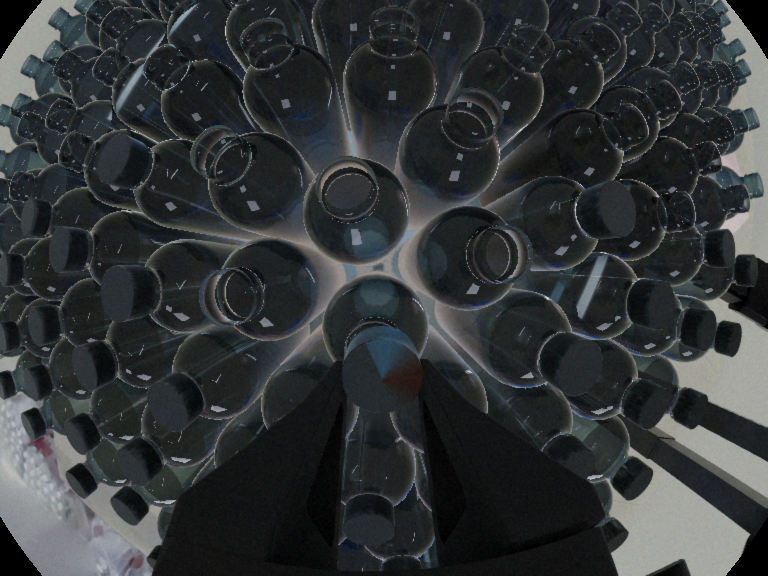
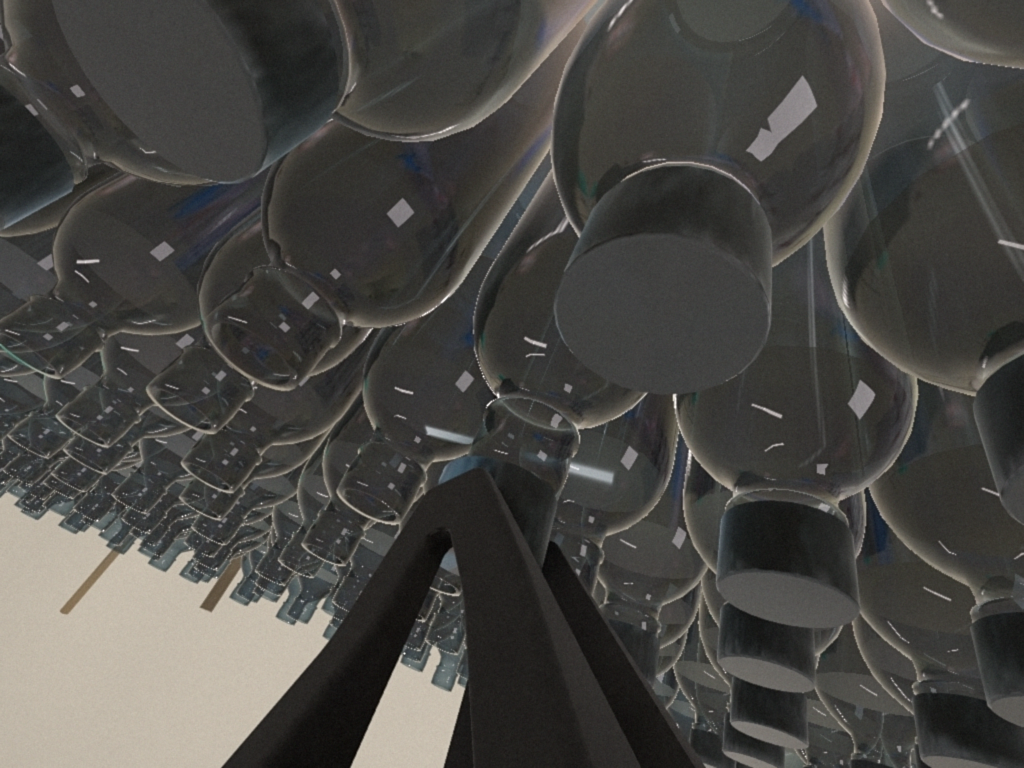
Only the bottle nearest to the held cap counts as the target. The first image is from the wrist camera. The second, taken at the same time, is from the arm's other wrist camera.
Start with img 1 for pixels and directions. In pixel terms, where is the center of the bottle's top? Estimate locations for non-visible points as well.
(374, 356)

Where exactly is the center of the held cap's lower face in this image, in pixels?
(381, 360)

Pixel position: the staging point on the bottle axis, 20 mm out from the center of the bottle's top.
(373, 373)

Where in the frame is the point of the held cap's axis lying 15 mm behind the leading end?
(381, 376)

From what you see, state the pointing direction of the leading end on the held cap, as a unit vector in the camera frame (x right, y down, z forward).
[-0.02, -0.14, 0.99]

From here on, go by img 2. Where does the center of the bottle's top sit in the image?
(509, 484)

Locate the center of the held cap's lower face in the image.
(499, 491)

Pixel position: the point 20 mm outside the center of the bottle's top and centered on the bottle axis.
(479, 562)

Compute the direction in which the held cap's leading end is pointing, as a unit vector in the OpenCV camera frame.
[0.27, -0.72, 0.64]

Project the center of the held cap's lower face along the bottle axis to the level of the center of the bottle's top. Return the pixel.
(504, 477)

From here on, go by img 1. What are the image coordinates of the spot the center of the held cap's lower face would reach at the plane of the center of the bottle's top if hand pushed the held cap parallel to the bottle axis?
(381, 357)

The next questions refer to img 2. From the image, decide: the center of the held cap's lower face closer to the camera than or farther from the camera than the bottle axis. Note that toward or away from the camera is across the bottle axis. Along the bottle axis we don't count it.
closer

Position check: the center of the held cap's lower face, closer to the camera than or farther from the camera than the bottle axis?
closer

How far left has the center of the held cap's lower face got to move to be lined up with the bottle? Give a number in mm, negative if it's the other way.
-1.7

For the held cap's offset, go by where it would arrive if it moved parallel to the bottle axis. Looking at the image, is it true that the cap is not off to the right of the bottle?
Yes

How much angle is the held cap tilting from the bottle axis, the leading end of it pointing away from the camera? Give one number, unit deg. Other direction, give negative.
2.7

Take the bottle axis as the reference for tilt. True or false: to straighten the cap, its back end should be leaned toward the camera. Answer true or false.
false

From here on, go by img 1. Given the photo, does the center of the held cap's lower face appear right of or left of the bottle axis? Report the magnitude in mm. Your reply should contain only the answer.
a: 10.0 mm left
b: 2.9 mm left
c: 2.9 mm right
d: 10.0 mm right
c

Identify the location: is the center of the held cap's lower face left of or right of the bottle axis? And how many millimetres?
right, 2.9 mm
